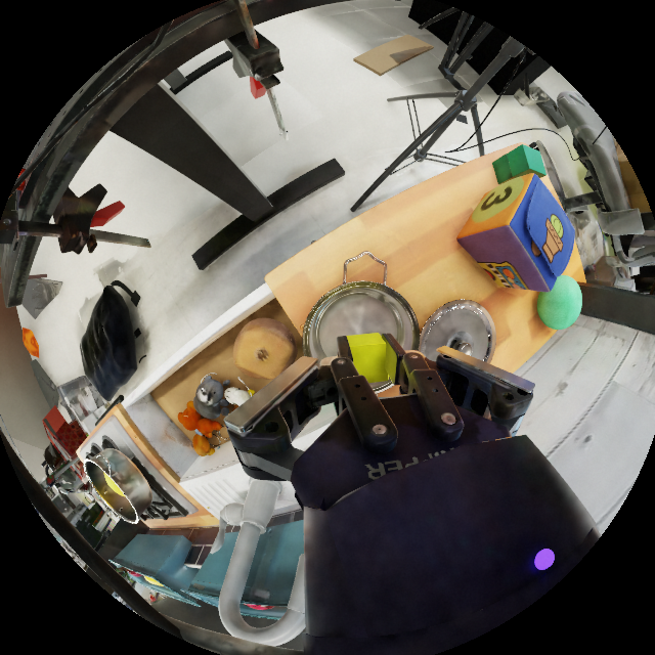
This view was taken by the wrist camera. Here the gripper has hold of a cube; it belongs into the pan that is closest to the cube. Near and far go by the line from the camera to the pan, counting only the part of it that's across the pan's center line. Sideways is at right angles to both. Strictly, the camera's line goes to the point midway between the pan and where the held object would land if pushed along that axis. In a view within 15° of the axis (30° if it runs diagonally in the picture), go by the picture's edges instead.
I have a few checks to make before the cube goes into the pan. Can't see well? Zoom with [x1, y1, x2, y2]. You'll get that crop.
[290, 240, 490, 440]
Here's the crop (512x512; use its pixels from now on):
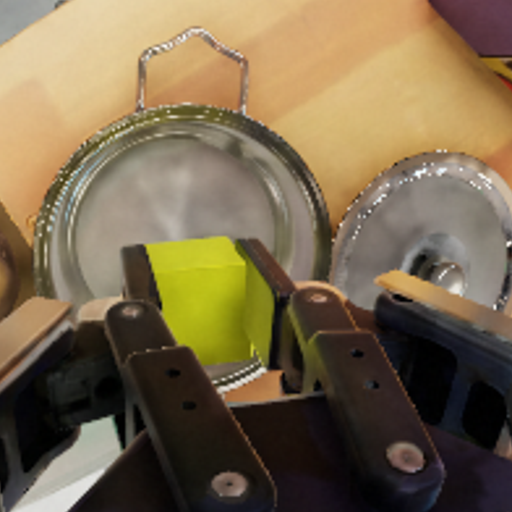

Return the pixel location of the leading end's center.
(183, 284)

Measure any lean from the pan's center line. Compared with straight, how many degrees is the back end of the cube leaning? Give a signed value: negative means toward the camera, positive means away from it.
+4°

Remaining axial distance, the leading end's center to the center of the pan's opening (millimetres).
Unclear at this size: roughly 1 to 22 mm. A closer look would help.

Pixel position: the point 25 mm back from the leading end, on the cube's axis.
(198, 316)

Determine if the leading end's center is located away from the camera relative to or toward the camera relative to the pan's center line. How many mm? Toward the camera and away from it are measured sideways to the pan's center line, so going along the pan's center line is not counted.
away, 3.6 mm

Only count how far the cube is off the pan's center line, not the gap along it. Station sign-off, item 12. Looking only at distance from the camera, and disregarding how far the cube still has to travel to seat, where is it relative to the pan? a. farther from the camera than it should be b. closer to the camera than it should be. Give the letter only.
a

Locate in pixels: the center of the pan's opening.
(186, 260)

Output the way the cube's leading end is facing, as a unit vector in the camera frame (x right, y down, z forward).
[-0.03, -0.25, 0.97]

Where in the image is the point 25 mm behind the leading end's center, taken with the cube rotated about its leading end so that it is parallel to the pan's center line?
(194, 311)

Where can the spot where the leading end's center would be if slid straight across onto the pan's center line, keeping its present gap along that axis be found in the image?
(191, 269)

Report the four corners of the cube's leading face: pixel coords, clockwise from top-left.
(133, 244), (228, 235), (229, 322), (139, 332)

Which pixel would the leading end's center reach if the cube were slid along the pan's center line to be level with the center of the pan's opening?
(179, 276)
